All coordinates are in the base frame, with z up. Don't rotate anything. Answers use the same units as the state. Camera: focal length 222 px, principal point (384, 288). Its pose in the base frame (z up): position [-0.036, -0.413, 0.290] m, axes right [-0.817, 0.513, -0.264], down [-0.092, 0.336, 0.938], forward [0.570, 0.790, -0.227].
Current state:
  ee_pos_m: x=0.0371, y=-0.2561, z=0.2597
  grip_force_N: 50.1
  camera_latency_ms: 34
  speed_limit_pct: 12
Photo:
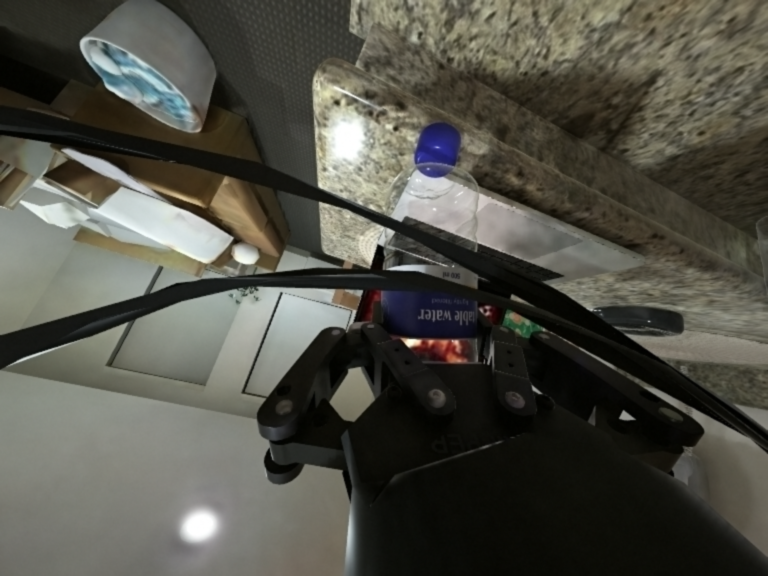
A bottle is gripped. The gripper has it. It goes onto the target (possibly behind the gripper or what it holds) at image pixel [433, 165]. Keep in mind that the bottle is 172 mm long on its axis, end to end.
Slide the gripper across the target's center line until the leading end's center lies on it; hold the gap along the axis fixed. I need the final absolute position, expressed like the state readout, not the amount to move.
x=0.0347, y=-0.2610, z=0.2597
